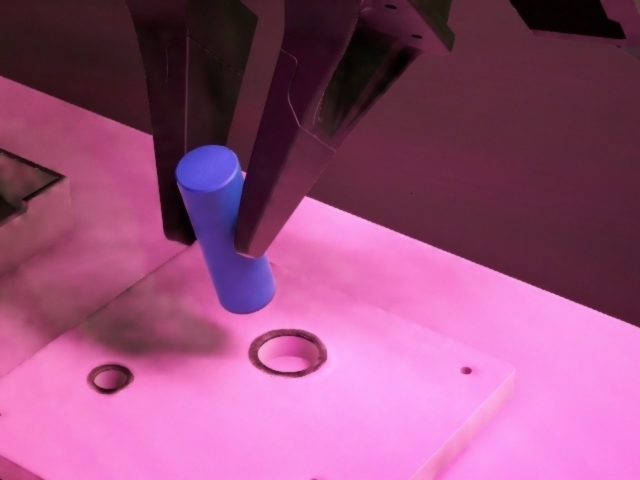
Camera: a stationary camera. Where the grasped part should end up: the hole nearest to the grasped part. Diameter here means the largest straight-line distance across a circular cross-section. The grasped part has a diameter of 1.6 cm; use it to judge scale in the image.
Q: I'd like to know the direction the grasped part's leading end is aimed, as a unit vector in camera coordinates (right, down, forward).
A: [0.17, 0.65, 0.74]

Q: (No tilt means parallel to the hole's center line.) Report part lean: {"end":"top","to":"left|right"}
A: {"end":"top","to":"left"}

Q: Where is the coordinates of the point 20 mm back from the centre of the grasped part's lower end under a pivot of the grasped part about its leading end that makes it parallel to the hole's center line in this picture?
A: (246, 230)

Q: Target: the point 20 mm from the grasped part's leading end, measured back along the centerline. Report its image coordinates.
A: (231, 244)

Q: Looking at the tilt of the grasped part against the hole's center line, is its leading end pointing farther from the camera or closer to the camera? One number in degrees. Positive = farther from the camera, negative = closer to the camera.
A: 15

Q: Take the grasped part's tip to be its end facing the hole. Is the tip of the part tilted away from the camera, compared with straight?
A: Yes

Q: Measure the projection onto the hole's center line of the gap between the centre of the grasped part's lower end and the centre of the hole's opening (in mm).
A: 20.8

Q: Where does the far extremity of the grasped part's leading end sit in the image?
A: (246, 269)

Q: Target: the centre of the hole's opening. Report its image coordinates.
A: (288, 352)

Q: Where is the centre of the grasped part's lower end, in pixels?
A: (247, 292)

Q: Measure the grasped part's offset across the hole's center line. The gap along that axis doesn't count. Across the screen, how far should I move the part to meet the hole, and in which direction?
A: 11.2 mm to the right

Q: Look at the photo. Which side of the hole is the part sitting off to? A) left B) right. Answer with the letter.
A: A

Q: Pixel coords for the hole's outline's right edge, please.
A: (319, 352)

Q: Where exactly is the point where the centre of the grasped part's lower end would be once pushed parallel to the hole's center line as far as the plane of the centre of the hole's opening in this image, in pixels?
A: (248, 352)
